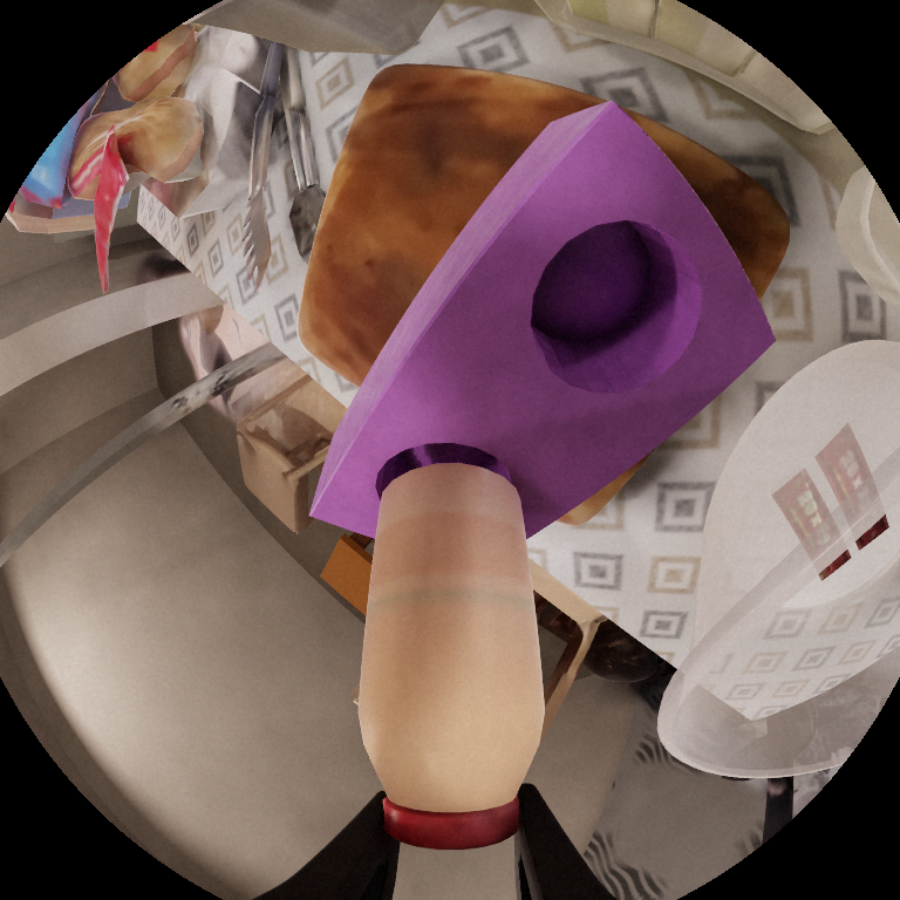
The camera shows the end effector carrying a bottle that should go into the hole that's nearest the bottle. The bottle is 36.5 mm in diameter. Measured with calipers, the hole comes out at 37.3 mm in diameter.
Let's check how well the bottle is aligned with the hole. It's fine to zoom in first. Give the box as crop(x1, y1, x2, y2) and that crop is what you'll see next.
crop(230, 350, 760, 880)
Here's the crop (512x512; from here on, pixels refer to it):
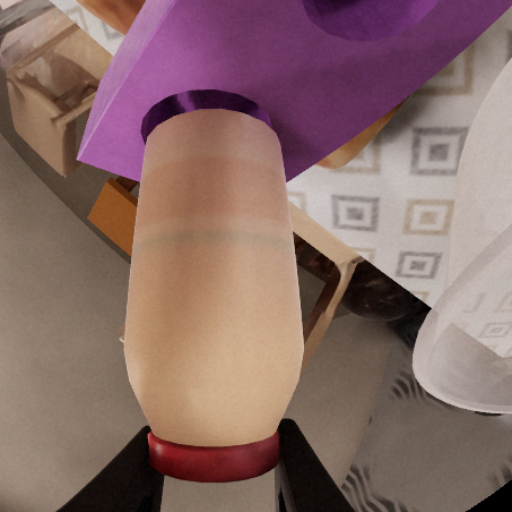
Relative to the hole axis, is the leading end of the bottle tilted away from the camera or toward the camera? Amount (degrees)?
toward, 1 deg
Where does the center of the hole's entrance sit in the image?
(206, 136)
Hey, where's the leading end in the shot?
(212, 146)
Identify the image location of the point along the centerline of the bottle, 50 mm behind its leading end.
(213, 336)
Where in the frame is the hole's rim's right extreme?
(272, 136)
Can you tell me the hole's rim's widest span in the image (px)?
131 px
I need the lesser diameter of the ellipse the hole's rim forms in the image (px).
81 px
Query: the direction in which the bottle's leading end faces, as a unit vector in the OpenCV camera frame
[0.00, -0.73, 0.69]
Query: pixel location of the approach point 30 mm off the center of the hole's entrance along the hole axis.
(206, 236)
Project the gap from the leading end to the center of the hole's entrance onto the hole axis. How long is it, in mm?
3.7 mm
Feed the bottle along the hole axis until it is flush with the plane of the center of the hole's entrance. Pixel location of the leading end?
(212, 136)
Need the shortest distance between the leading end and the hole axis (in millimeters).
1.8 mm
